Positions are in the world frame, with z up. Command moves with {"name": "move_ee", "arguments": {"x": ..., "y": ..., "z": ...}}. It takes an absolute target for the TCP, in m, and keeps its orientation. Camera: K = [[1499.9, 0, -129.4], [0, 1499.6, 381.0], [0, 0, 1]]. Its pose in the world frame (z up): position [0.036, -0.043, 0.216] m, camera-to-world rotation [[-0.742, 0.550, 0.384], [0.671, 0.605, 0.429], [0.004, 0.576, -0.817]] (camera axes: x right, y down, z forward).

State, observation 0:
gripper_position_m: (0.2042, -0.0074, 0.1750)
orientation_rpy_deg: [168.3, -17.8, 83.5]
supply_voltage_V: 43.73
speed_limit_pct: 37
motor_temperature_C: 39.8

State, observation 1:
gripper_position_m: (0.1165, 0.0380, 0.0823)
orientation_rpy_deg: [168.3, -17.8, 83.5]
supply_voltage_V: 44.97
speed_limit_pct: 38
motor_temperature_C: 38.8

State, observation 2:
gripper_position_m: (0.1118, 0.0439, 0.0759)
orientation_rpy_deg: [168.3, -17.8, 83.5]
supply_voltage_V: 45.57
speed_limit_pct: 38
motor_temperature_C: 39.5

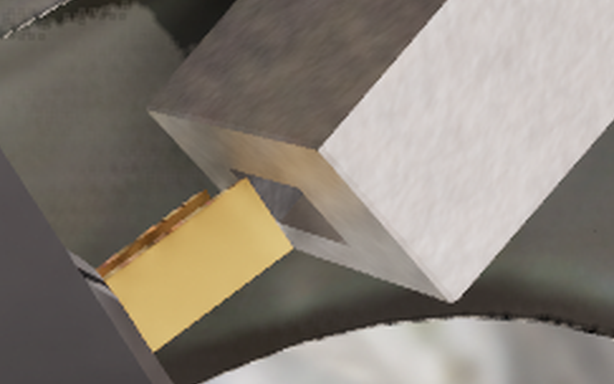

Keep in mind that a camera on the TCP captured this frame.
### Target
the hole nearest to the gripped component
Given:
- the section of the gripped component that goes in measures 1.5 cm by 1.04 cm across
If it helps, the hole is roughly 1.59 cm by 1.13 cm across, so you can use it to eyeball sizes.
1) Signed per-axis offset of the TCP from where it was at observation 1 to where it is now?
(-0.0047, 0.0059, -0.0064)

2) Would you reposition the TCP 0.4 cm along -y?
{"name": "move_ee", "arguments": {"x": 0.1118, "y": 0.0399, "z": 0.0759}}

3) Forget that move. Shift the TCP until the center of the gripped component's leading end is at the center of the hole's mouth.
{"name": "move_ee", "arguments": {"x": 0.1068, "y": 0.0464, "z": 0.0754}}
